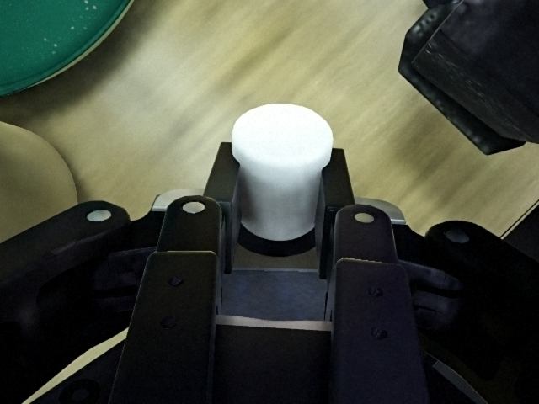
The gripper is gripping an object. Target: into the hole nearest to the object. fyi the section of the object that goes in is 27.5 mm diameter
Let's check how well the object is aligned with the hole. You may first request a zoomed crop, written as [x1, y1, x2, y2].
[160, 80, 410, 330]
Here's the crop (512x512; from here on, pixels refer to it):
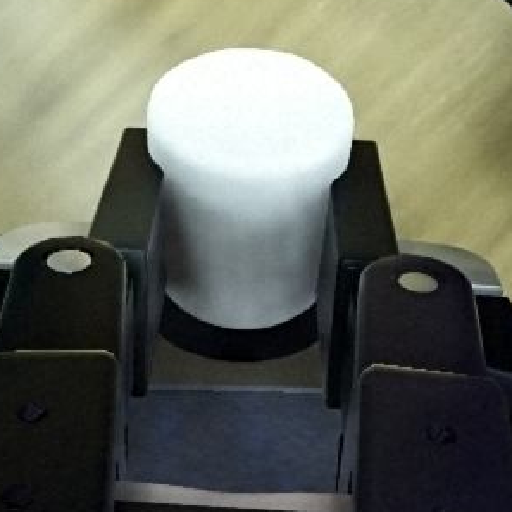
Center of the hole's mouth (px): (238, 309)
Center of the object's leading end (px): (241, 270)
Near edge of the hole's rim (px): (236, 362)
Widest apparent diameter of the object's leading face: 169 px
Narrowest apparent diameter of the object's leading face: 120 px
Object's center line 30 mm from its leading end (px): (250, 114)
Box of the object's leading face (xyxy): [157, 214, 326, 335]

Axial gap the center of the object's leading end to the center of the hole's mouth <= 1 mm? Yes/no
No
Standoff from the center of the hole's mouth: 10.0 mm
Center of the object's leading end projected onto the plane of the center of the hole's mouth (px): (239, 324)

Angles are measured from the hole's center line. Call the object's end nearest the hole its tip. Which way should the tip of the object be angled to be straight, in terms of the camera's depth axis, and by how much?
Toward the camera, 16°

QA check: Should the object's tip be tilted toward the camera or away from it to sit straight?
The tip should be tilted 16° toward the camera.

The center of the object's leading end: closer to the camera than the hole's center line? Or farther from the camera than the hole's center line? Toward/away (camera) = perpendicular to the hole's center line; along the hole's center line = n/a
Closer
